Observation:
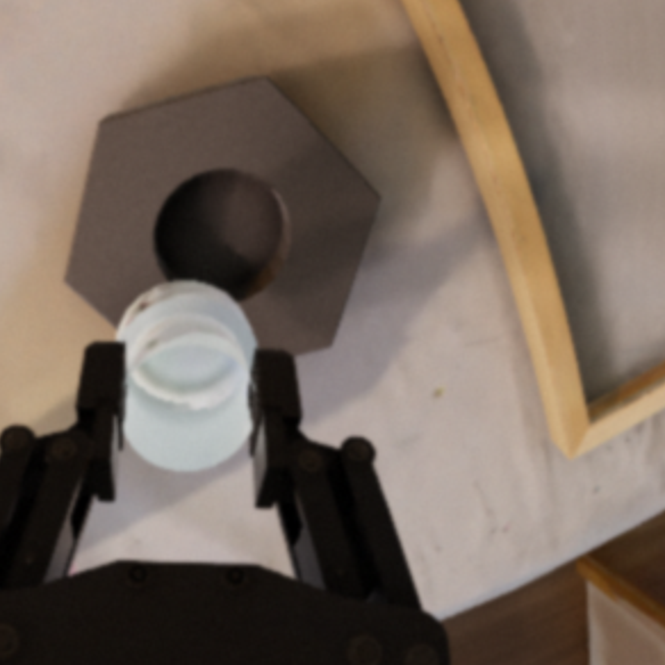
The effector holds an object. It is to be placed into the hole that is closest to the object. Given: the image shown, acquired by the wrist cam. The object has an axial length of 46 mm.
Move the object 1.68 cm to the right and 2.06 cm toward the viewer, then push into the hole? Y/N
No. Tilt the object's back end 3 deg away from the viewer, pivoting on its leading end. Then make that move, and guide it straight in.
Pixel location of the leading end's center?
(183,345)
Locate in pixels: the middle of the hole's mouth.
(222,238)
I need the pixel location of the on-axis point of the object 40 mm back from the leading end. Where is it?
(186,403)
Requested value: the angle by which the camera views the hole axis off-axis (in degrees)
14 deg
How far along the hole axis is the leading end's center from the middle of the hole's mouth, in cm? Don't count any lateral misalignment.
Unclear when looking along the axis: roughly 2.50 to 4.70 cm. A side view would help.
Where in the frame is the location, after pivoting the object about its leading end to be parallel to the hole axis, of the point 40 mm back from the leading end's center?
(187,411)
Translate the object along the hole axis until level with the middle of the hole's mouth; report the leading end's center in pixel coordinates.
(180,311)
